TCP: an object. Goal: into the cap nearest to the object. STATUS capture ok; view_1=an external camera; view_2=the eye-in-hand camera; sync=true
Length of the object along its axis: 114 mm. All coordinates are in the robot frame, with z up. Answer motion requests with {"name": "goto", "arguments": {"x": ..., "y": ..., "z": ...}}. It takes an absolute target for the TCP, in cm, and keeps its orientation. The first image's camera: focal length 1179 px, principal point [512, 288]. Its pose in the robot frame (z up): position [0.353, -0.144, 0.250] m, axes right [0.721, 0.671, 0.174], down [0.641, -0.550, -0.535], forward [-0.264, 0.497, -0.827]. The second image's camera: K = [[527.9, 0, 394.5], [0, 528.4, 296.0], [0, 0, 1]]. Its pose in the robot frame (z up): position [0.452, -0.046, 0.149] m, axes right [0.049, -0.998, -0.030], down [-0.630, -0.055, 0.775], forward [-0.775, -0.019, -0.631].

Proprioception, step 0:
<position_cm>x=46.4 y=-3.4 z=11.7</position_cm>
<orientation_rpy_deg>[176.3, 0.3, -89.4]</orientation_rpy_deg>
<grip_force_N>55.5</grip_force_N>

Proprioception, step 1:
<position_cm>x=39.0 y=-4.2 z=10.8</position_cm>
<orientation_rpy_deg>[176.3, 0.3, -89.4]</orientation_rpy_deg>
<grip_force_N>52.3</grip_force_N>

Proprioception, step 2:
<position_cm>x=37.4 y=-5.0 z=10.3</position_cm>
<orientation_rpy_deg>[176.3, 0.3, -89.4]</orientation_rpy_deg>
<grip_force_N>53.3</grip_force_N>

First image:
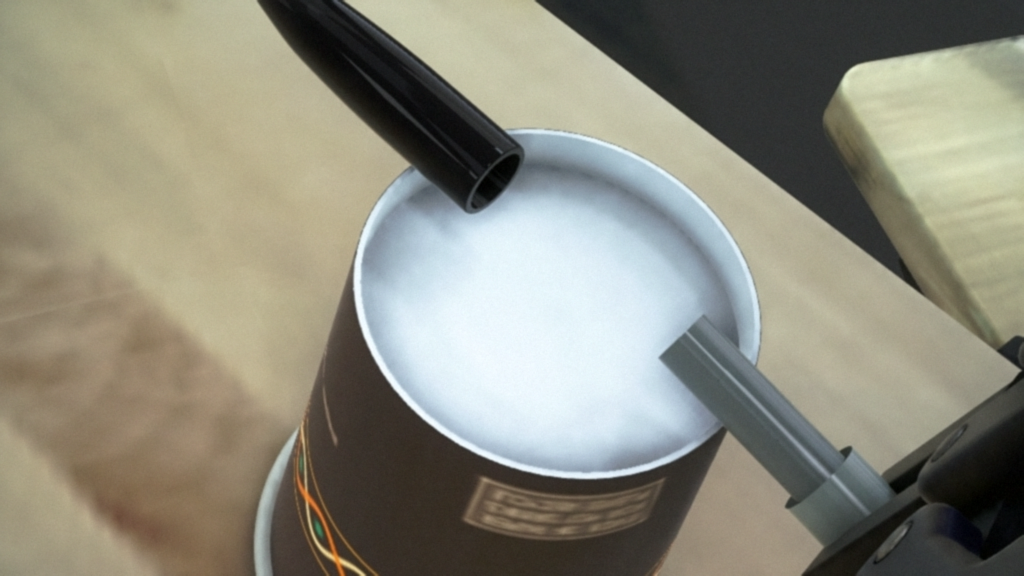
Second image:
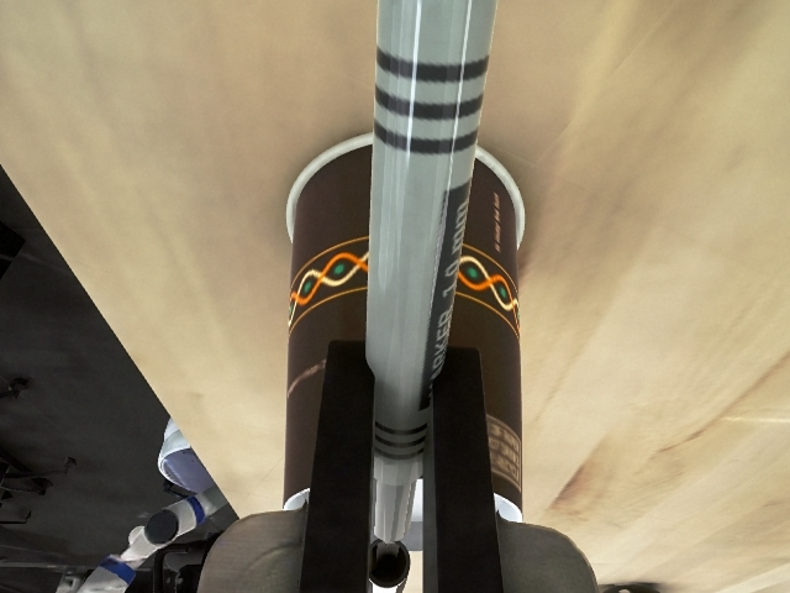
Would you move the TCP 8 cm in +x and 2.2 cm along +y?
{"name": "goto", "arguments": {"x": 45.4, "y": -2.8, "z": 10.3}}
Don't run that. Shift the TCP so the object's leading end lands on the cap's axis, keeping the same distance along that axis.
{"name": "goto", "arguments": {"x": 37.4, "y": -5.1, "z": 10.3}}
